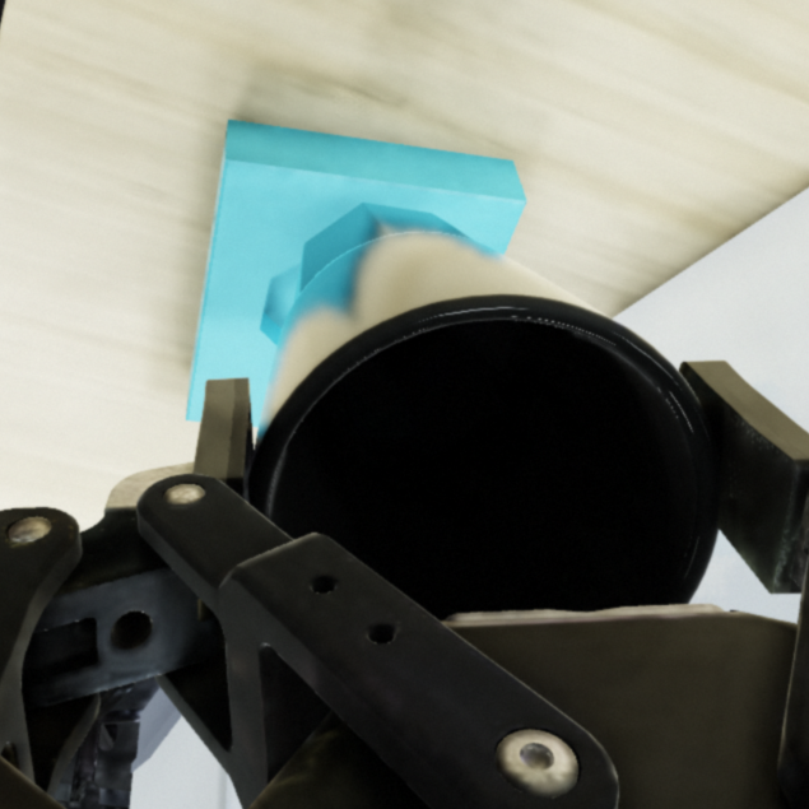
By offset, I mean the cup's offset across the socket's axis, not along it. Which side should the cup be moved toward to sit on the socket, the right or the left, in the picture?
left

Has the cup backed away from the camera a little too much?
No

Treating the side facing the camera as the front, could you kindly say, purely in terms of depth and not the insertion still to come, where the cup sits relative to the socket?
In front of it

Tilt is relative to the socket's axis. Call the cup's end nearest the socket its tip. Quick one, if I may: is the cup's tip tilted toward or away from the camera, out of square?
Away

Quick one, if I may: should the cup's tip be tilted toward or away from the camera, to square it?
Toward

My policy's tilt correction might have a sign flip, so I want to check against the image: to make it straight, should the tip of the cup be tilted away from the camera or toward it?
The tip should be tilted toward the camera.

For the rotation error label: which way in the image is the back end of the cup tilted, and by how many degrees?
Right, 4.2°

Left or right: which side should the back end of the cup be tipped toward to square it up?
Left
